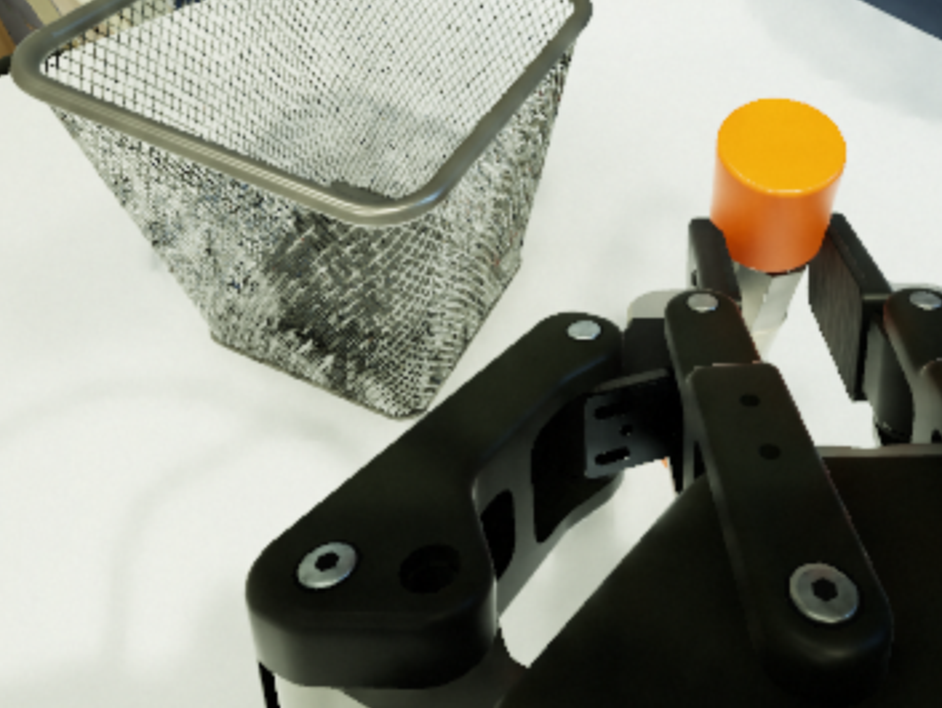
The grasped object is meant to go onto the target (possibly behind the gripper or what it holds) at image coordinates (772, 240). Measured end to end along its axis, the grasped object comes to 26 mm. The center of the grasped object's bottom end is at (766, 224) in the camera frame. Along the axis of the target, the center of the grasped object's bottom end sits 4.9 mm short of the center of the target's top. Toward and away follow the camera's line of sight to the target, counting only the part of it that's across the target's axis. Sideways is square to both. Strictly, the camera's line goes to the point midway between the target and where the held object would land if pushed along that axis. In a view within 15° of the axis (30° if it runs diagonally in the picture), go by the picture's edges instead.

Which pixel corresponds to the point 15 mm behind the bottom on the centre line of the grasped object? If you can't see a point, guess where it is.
(774, 180)
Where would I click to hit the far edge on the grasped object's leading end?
(782, 181)
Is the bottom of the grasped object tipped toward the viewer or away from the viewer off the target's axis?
away
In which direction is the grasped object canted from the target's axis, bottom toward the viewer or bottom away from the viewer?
away
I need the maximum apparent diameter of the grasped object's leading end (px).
117
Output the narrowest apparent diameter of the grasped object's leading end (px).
94
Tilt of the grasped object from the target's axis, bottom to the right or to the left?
right
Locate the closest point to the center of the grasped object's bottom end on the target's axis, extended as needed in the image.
(778, 226)
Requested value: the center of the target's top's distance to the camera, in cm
17.5 cm
